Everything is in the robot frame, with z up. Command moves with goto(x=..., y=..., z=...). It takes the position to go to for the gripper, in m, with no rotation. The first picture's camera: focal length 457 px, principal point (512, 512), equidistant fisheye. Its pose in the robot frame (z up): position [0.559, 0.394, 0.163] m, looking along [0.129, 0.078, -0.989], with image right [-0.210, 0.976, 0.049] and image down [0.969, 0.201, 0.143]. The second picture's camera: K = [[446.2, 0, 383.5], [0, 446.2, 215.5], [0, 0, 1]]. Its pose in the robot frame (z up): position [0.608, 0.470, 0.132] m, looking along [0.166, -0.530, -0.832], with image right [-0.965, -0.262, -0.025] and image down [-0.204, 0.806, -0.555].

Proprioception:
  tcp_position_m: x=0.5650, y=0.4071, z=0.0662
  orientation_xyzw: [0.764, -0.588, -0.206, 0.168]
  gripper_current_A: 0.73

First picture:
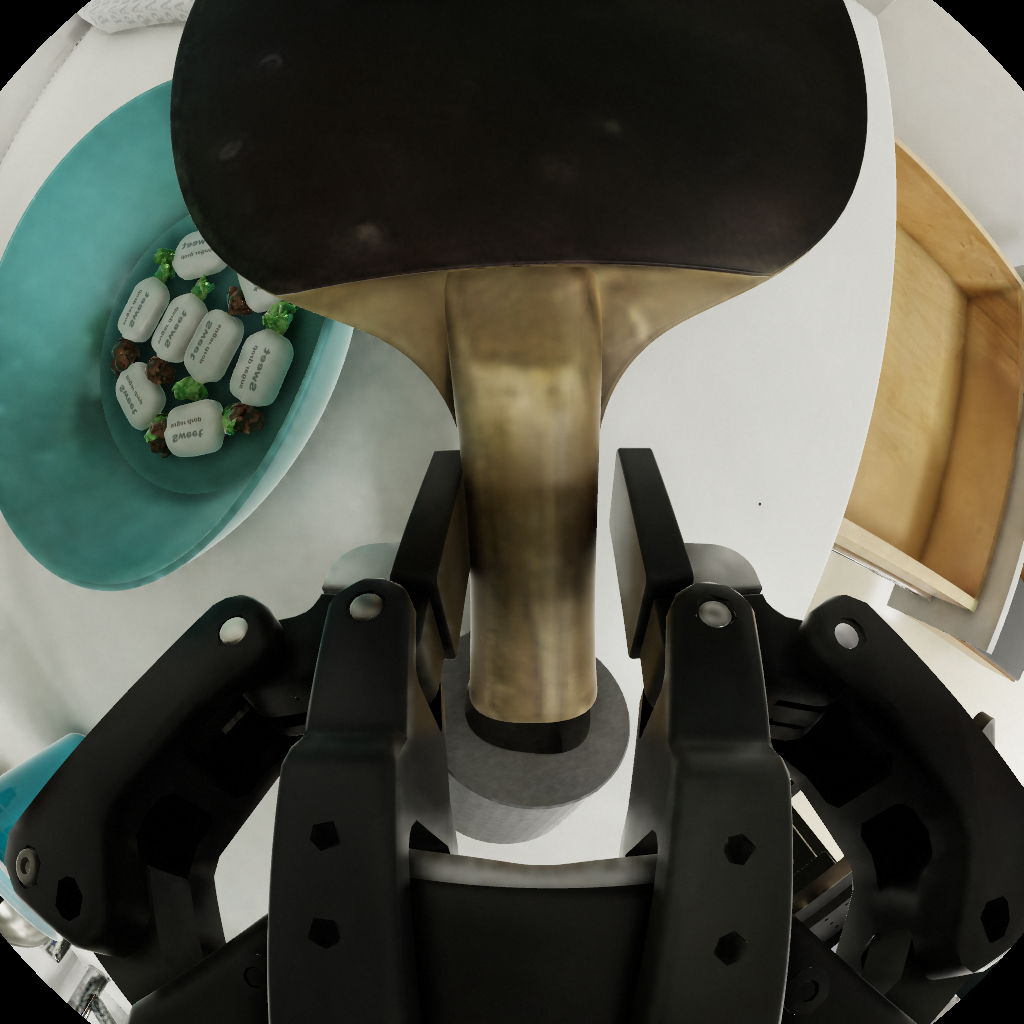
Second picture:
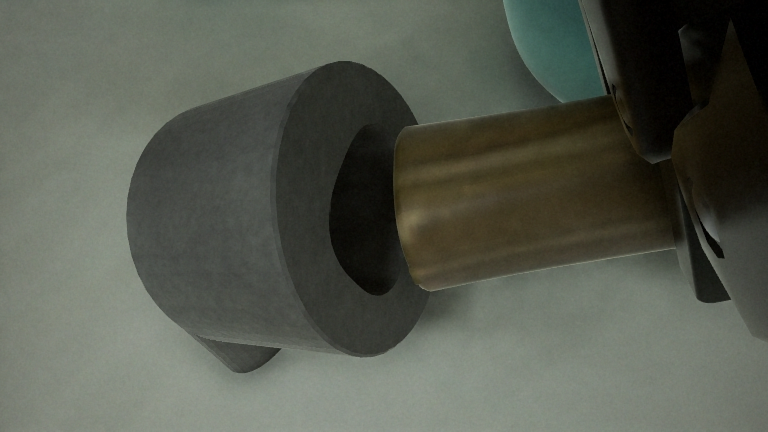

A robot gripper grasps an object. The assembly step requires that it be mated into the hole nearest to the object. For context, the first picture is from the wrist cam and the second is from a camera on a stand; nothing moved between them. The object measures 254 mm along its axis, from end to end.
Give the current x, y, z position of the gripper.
x=0.5650, y=0.4071, z=0.0662
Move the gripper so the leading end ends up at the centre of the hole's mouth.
goto(x=0.5712, y=0.4075, z=0.0649)
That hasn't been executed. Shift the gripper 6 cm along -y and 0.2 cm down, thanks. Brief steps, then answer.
Now at x=0.5650, y=0.4071, z=0.0662
Move by x=0.0000, y=-0.0600, z=-0.0020
x: 0.5650 + 0.0000 = 0.5650
y: 0.4071 - 0.0600 = 0.3471
z: 0.0662 - 0.0020 = 0.0642
Final answer: goto(x=0.5650, y=0.3471, z=0.0642)
